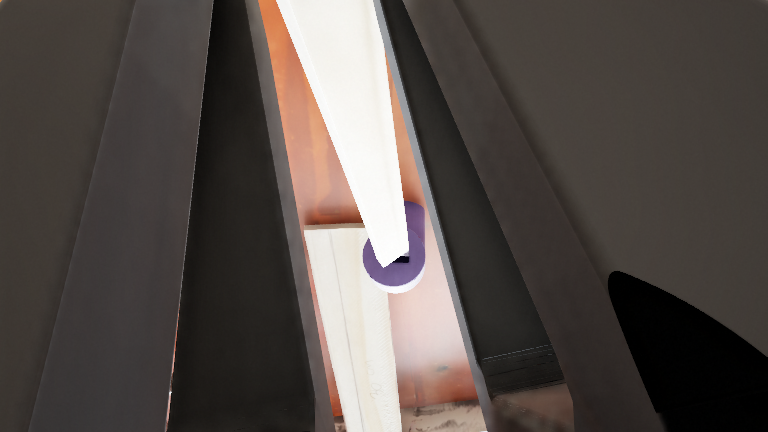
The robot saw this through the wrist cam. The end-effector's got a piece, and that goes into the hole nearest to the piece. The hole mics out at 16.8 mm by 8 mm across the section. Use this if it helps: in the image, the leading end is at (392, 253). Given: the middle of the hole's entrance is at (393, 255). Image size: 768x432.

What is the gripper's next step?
Roll the piece 37° clockwise, as seen from its back end. Move the piece 0.9 mm left and 4.8 mm up in the image. Then slide it straight in.

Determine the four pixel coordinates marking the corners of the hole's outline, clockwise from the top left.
(378, 247), (409, 248), (409, 263), (377, 262)

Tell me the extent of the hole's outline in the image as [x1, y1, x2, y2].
[377, 247, 409, 263]

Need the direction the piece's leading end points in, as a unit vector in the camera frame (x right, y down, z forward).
[0.06, 0.25, 0.97]

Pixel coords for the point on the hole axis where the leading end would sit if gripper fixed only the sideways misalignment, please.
(391, 244)

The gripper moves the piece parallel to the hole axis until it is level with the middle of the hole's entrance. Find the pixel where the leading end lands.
(395, 264)
